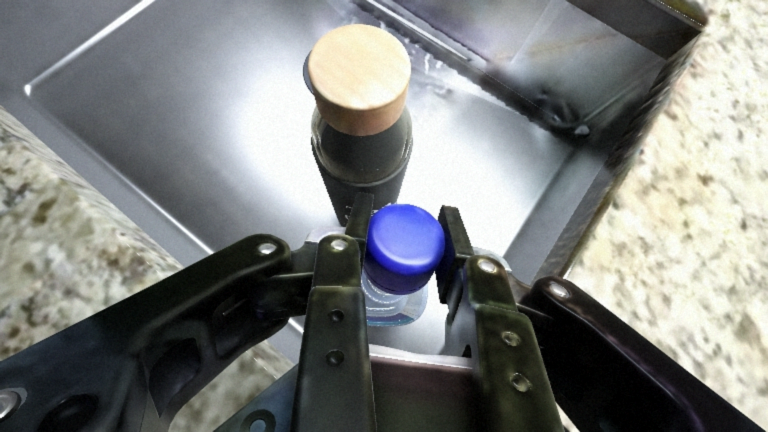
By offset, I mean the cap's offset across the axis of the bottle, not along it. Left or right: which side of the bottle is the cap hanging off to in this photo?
right
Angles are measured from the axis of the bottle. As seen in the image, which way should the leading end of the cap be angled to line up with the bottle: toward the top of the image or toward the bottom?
top
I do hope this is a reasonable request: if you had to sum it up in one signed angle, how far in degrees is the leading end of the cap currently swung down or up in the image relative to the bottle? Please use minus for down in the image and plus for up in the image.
-18°
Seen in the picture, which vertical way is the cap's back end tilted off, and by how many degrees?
Up, 18°
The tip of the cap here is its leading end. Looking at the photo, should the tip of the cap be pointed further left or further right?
It should be pointed further right.
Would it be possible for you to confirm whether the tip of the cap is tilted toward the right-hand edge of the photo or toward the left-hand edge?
It is tilted toward the left-hand edge.
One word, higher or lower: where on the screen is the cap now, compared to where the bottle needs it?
higher
